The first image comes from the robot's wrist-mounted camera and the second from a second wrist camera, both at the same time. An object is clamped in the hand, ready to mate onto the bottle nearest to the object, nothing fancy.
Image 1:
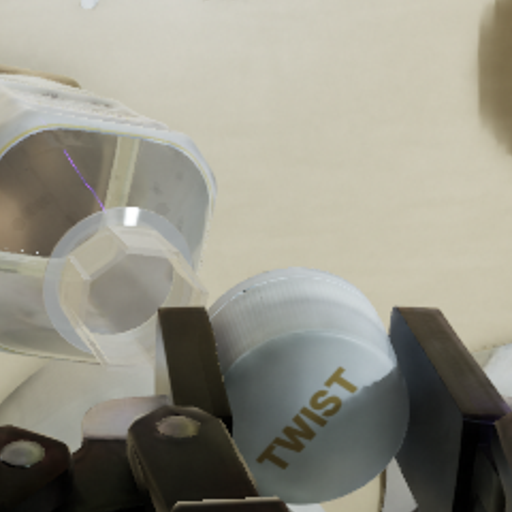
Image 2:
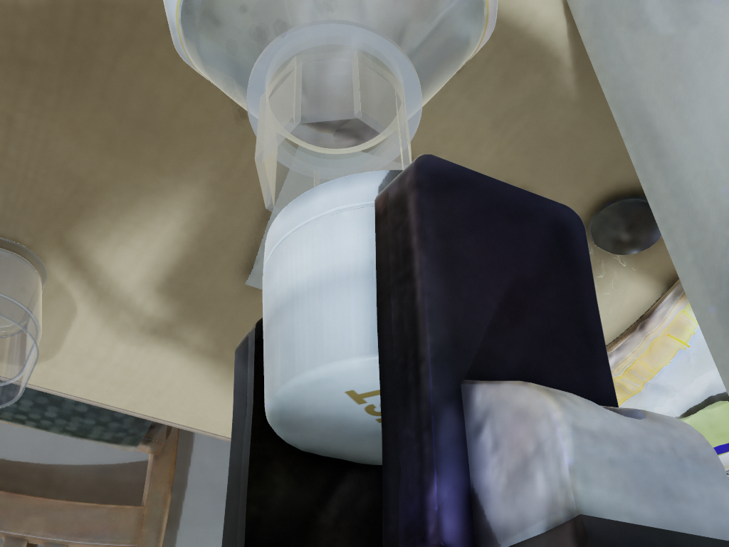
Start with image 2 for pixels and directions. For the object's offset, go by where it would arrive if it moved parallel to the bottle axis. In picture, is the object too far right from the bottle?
Yes
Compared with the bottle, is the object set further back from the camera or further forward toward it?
Further forward
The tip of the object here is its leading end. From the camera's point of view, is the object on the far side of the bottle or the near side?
The near side
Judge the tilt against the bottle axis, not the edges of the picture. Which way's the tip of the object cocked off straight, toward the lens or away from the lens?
Toward
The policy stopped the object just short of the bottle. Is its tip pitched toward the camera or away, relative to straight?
Its tip is pitched toward the camera.
